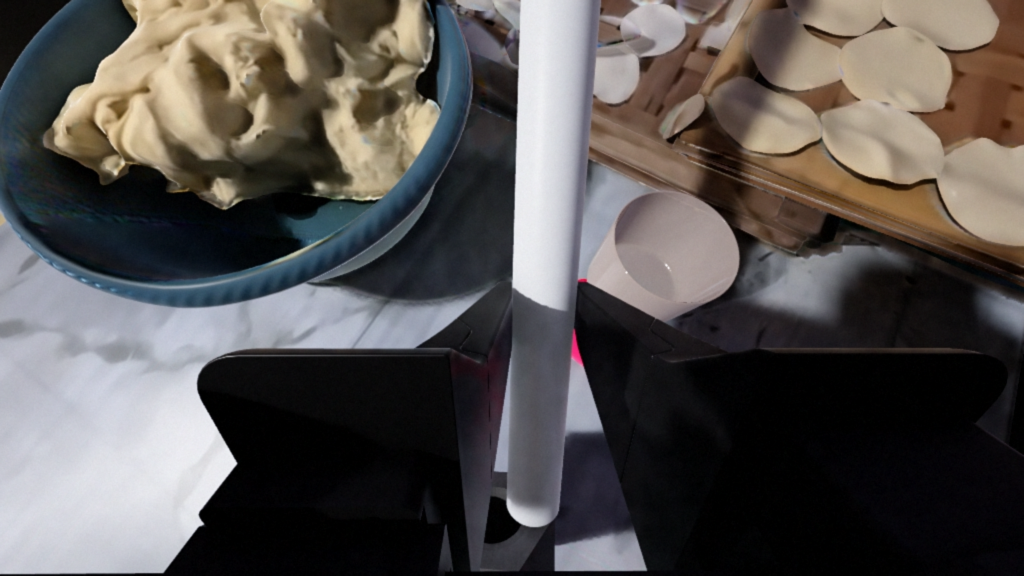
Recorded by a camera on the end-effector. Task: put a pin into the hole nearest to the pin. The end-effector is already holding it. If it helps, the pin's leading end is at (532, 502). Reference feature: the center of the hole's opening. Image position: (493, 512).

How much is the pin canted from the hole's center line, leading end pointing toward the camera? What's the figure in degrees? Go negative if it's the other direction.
0
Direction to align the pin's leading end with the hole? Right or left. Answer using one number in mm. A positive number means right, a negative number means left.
-15
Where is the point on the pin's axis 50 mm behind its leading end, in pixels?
(539, 386)
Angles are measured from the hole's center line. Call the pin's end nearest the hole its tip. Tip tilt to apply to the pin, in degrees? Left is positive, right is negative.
-3°
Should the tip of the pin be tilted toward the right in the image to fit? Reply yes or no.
yes
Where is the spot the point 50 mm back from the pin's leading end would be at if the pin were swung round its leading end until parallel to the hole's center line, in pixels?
(530, 386)
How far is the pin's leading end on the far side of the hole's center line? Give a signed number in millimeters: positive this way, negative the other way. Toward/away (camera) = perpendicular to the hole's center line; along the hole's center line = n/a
2
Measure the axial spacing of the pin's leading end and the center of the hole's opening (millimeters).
2 mm
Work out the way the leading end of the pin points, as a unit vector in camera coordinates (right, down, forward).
[-0.03, 0.96, 0.27]
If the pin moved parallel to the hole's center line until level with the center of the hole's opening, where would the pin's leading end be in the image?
(532, 505)
